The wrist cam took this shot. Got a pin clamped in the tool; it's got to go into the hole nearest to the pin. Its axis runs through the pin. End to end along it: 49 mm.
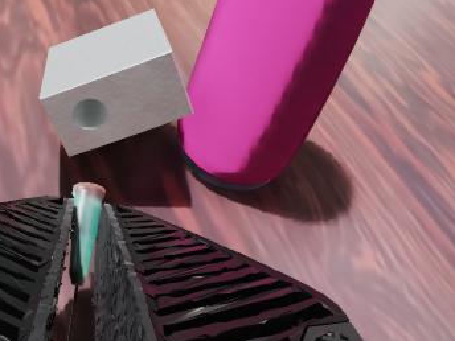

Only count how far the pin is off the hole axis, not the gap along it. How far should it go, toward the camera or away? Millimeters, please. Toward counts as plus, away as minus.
+5.4 mm
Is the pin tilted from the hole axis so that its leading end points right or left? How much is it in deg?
6.7° right
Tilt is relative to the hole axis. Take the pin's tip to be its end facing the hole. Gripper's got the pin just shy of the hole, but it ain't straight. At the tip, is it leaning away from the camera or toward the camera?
Toward
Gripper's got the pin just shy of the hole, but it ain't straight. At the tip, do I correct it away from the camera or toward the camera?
Away
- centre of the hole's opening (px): [90, 114]
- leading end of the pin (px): [89, 190]
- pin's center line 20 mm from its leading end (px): [77, 279]
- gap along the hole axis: 23.1 mm
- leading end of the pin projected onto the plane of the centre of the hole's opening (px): [88, 133]
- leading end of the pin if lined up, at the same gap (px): [90, 169]
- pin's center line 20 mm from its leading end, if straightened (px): [89, 258]
